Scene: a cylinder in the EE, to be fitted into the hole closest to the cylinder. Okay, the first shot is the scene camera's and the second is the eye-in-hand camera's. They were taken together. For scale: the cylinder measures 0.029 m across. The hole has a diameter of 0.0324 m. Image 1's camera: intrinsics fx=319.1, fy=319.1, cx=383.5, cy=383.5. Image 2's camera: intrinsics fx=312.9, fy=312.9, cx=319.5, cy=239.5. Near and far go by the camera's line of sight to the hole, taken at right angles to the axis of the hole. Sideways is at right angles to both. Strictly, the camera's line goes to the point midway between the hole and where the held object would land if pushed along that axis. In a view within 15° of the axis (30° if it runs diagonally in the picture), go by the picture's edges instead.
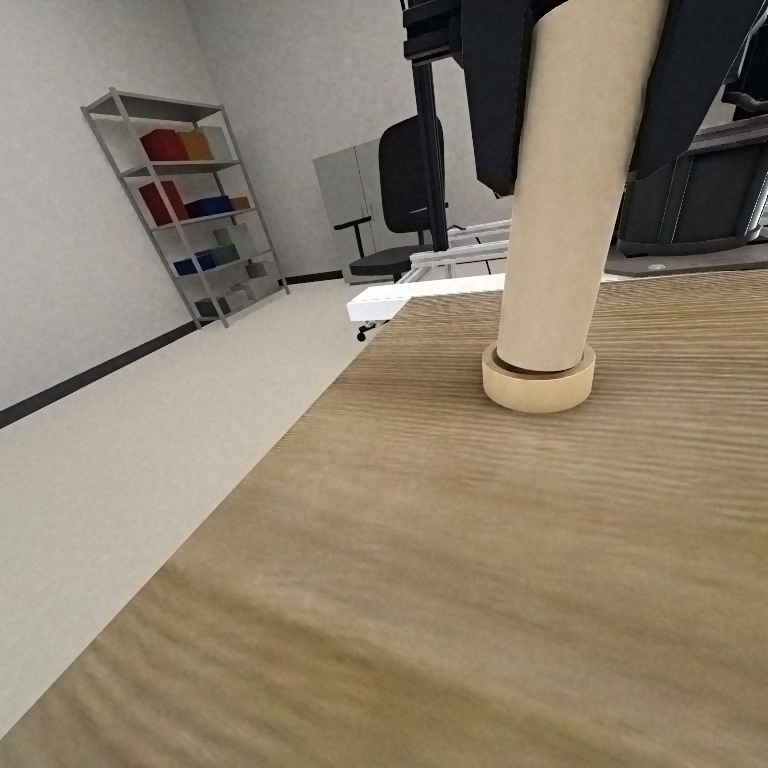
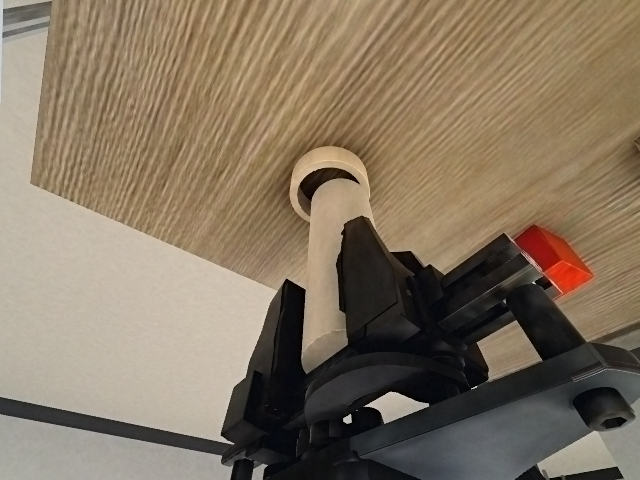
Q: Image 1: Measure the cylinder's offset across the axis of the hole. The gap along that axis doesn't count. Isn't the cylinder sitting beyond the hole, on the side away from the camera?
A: No
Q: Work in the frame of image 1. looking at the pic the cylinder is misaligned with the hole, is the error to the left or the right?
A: to the right
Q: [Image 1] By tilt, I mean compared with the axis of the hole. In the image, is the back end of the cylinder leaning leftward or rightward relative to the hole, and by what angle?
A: Rightward, 6°
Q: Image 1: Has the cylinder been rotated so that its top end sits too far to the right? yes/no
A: yes
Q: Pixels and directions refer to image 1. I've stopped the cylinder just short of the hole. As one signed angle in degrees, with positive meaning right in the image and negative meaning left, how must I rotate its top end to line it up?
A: -6°
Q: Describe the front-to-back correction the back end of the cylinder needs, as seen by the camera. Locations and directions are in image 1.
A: Leaning toward the camera
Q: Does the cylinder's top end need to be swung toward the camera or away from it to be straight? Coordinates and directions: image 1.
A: The top end needs to be swung toward the camera.
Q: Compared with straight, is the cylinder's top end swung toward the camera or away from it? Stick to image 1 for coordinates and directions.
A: The top end is swung away from the camera.
